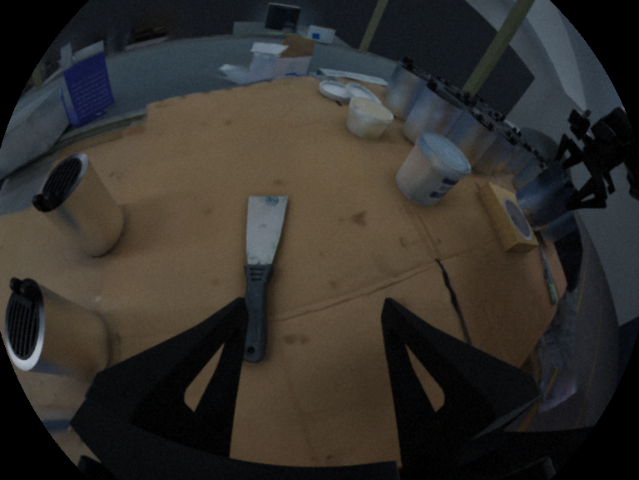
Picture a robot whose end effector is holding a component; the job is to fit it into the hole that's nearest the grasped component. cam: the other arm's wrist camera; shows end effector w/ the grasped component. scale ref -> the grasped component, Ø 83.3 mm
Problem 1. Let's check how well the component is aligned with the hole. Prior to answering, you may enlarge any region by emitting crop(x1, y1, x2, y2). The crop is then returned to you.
crop(490, 150, 600, 260)
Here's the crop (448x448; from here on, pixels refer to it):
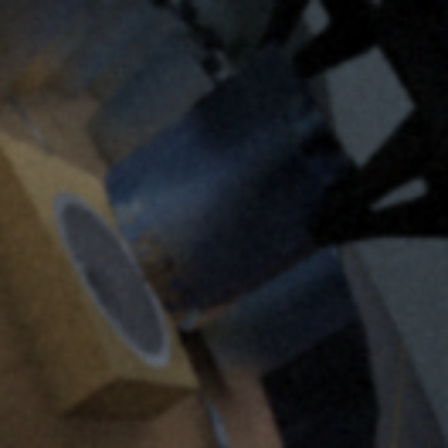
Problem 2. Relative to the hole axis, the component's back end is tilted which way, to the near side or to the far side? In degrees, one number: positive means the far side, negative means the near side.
+0.8
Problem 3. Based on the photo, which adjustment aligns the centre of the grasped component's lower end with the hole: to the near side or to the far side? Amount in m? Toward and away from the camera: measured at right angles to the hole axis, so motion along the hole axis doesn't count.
Can't tell exactly from this view: somewhere between 0.0100 m to the near side and 0.0140 m to the far side. I'd look again from closer, or from another side.
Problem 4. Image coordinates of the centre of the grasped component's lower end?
(151, 249)
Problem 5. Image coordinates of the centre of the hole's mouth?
(115, 276)
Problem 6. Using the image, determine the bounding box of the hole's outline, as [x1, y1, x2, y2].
[62, 203, 162, 354]
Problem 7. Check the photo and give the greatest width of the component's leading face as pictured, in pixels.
180 px
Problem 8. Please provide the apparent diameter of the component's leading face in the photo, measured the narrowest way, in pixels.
39 px
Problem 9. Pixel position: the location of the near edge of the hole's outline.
(94, 293)
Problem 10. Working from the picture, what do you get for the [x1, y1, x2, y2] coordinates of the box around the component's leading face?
[104, 170, 194, 331]
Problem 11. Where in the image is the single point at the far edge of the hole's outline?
(133, 262)
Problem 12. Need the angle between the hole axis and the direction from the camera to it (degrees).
72.4°
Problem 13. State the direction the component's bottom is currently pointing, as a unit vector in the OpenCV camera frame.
[-0.30, 0.42, 0.86]
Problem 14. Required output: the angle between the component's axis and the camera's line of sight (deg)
76.0°
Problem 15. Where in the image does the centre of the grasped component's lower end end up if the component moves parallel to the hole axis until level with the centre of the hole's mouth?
(113, 280)
